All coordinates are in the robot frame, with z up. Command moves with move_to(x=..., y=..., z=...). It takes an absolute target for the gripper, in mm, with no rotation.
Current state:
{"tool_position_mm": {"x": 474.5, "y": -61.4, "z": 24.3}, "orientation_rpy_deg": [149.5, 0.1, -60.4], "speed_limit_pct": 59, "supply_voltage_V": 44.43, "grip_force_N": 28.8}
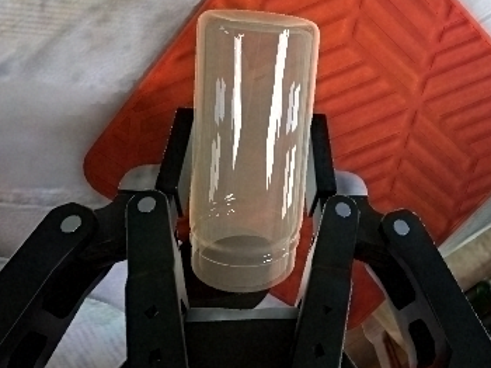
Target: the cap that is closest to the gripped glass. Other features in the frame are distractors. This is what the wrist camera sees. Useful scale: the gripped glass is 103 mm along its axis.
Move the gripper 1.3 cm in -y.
move_to(x=474.5, y=-74.4, z=24.3)
